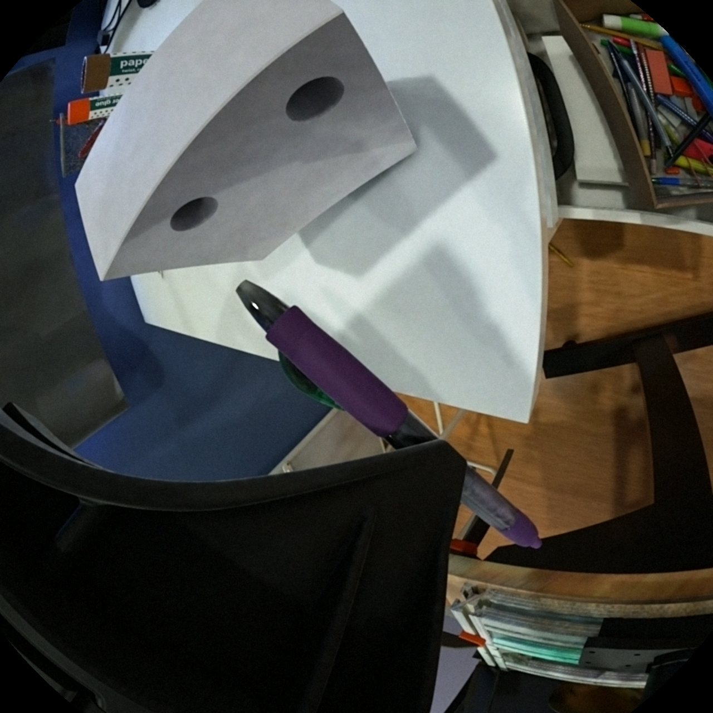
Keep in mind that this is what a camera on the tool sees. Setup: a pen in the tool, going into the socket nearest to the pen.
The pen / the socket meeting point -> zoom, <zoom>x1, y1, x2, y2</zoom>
<zoom>50, 60, 460, 470</zoom>
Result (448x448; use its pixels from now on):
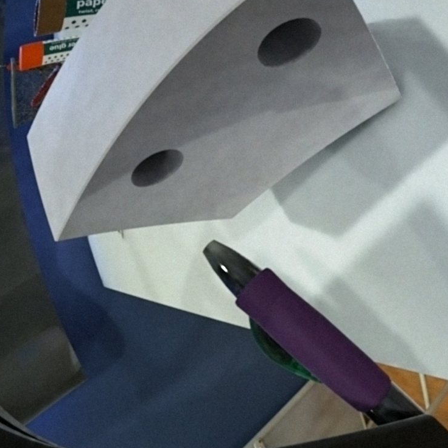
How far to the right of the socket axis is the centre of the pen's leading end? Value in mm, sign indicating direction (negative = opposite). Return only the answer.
2.6
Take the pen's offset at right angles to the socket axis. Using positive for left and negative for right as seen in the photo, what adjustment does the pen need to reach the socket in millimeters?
+2.6 mm
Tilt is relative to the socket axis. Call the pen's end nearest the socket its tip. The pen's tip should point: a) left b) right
b
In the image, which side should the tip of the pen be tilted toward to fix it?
Right
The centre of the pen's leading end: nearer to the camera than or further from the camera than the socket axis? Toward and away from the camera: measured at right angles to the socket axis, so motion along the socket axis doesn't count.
Nearer
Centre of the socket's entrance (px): (157, 168)
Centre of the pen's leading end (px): (208, 246)
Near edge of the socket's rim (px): (150, 155)
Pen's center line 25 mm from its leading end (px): (285, 317)
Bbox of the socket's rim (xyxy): [131, 149, 183, 187]
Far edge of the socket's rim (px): (163, 180)
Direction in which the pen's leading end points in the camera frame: [-0.73, -0.67, -0.15]
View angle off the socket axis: 59 degrees
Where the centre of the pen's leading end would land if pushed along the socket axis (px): (162, 155)
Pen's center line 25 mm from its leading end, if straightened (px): (261, 337)
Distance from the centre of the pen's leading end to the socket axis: 5.9 mm
